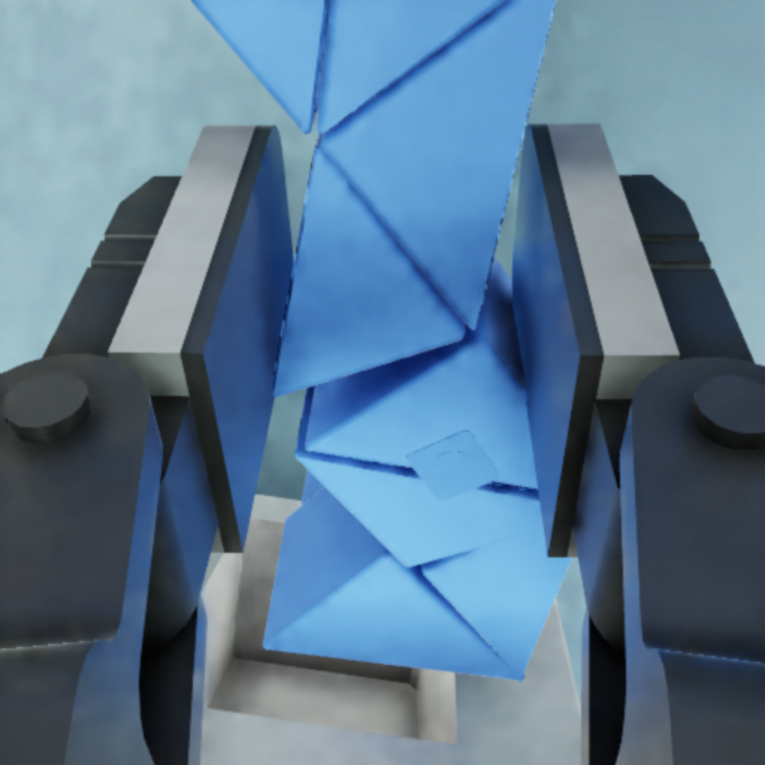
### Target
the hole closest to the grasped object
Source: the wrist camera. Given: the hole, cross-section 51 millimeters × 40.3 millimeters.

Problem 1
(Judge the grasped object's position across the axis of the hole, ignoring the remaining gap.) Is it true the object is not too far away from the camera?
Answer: Yes
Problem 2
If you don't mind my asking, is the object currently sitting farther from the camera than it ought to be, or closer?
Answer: closer
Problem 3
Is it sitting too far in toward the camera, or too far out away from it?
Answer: Too far in toward the camera
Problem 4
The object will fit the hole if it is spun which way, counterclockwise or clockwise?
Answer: clockwise
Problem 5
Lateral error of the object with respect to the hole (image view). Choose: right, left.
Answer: Right
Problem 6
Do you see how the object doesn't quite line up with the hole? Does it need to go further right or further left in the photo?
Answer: It needs to go further left.
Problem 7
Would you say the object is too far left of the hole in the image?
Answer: No
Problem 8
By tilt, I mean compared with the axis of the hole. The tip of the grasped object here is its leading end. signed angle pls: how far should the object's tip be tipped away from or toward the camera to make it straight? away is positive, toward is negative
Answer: -16°
